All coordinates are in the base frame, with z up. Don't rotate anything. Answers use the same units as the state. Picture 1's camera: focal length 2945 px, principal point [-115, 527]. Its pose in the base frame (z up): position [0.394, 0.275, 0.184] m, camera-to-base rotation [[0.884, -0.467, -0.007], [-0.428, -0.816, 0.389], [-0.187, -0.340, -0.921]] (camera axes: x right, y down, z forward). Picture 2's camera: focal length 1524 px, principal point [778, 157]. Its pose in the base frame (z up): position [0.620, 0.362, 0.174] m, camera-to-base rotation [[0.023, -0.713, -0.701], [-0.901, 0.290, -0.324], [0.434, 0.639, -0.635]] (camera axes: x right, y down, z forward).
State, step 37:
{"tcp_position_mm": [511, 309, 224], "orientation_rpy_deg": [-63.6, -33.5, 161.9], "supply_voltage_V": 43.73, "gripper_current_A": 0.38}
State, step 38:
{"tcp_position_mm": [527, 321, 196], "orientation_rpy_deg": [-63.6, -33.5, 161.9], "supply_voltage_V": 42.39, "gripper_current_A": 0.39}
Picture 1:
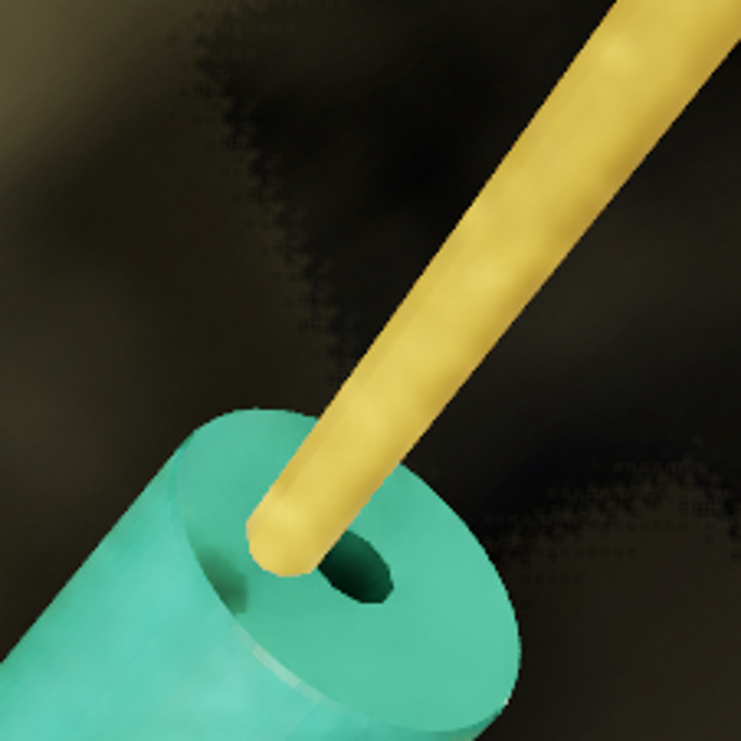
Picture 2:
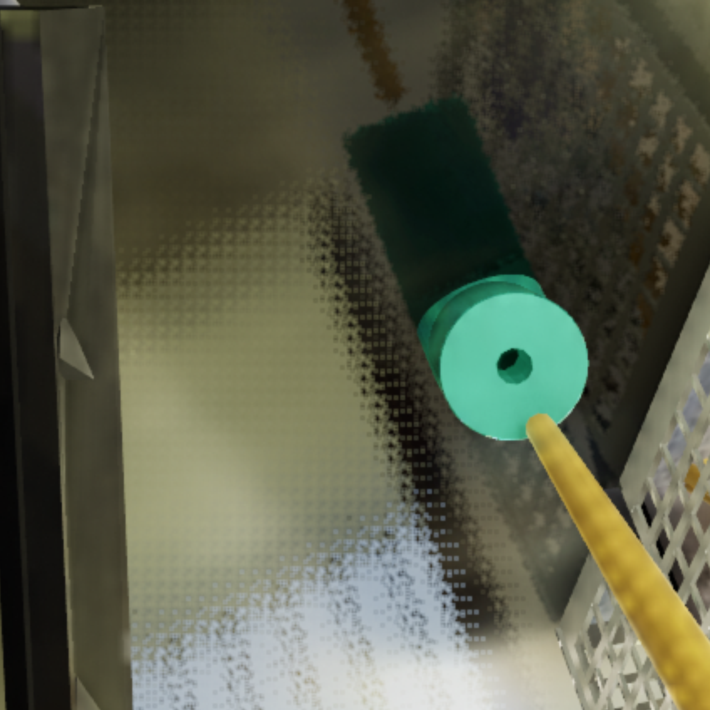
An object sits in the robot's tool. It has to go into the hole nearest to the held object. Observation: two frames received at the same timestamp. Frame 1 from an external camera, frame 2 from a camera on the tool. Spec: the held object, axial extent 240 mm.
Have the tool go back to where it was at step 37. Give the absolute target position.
[511, 309, 224]
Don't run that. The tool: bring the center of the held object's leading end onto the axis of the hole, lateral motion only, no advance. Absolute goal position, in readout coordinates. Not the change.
[534, 322, 189]
